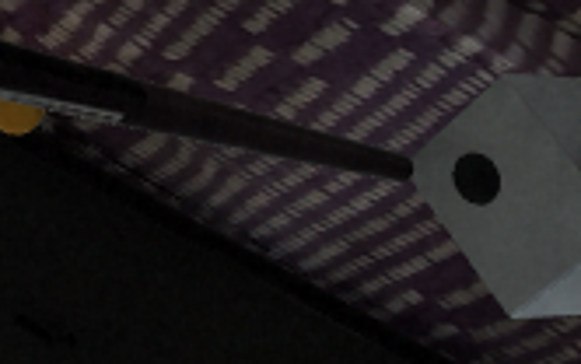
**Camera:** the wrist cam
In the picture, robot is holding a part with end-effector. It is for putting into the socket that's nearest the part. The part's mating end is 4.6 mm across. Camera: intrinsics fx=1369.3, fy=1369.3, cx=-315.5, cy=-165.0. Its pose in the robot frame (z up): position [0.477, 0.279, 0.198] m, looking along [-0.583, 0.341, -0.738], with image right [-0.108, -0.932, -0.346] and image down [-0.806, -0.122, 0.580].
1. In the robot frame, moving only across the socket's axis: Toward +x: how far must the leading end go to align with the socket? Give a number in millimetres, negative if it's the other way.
3.1

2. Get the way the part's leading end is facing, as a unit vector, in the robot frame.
[-0.60, -0.61, -0.51]

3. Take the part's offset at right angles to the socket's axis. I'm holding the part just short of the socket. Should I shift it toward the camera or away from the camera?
I should shift it toward the camera.

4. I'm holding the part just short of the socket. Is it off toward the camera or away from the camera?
It's off away from the camera.

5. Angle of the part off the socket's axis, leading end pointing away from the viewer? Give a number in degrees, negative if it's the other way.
10

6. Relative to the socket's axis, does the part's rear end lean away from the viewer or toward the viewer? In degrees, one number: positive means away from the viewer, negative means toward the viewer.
-10

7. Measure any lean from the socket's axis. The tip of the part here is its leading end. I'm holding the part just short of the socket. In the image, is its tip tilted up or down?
Down

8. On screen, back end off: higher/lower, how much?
Higher, 7°

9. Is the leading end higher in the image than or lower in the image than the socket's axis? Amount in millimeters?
Higher, 1.0 mm

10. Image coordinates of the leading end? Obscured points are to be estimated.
(405, 169)

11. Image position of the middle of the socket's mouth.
(476, 178)

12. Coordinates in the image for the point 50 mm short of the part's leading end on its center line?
(139, 104)

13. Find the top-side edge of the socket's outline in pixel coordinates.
(473, 154)

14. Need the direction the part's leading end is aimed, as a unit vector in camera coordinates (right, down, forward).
[0.81, 0.26, 0.52]

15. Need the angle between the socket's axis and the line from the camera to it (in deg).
36°

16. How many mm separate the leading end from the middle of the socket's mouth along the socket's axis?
4.4 mm

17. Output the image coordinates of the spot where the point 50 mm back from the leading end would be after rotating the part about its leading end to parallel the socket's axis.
(76, 165)

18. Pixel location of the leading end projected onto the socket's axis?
(450, 178)

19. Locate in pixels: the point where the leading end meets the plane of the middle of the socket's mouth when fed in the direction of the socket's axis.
(430, 169)
